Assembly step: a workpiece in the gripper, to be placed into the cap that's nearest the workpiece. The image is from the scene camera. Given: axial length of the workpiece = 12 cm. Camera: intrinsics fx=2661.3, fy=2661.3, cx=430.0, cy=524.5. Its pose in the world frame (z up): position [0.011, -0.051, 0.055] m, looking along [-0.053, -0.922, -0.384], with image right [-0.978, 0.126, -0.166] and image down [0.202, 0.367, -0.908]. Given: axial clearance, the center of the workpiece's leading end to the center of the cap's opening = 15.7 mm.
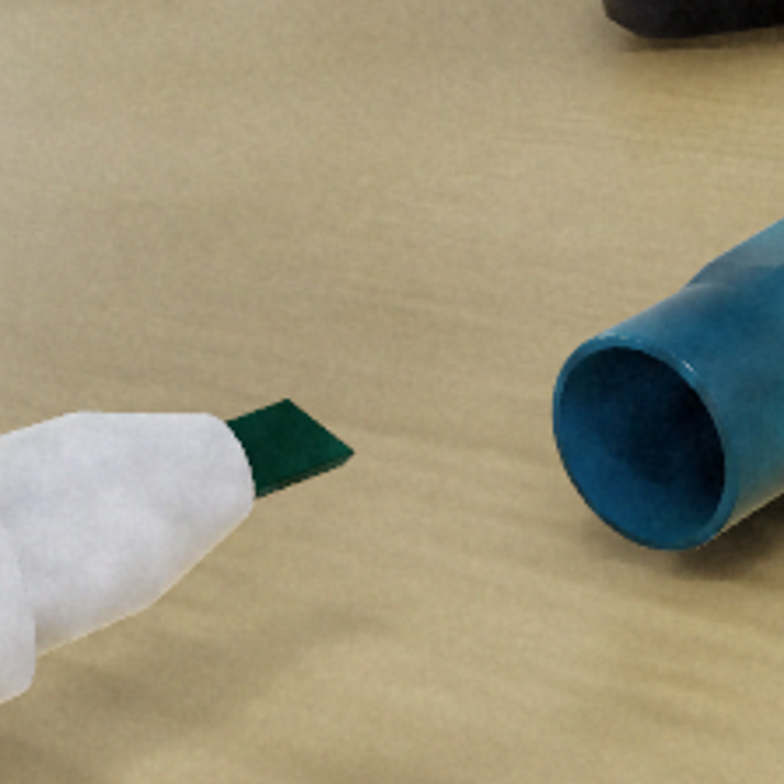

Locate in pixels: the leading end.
(339, 439)
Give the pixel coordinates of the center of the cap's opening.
(640, 445)
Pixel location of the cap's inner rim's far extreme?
(576, 478)
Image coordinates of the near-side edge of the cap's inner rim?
(708, 409)
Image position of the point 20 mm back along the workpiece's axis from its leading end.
(46, 551)
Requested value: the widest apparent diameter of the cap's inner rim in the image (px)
208 px
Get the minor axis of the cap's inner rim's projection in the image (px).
148 px
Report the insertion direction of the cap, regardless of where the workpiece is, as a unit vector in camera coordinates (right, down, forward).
[0.66, -0.38, 0.65]
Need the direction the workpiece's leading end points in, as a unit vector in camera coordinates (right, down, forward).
[0.81, -0.33, 0.47]
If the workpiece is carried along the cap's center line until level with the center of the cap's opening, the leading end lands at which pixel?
(505, 351)
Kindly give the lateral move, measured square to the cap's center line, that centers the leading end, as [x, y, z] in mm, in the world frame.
[-6.6, 7.7, -5.1]
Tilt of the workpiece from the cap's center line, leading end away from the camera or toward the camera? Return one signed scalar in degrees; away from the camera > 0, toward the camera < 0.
-12
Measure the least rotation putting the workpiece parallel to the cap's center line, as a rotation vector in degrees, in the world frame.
[0, 0, 14]
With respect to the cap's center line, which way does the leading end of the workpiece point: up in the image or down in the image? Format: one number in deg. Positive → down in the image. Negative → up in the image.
+6
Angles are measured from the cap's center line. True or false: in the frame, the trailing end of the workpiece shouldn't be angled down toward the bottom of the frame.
False
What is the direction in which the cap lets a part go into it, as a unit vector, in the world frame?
[-0.76, -0.65, -0.01]
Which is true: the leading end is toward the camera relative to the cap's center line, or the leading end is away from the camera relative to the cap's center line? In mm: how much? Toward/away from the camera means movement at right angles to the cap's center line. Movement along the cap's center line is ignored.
away, 7 mm
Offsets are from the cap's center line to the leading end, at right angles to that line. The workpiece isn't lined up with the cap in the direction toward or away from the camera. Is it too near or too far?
Too far
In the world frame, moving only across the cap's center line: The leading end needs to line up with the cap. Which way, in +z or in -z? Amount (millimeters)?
-z, 5 mm
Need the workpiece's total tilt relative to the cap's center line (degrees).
14 degrees
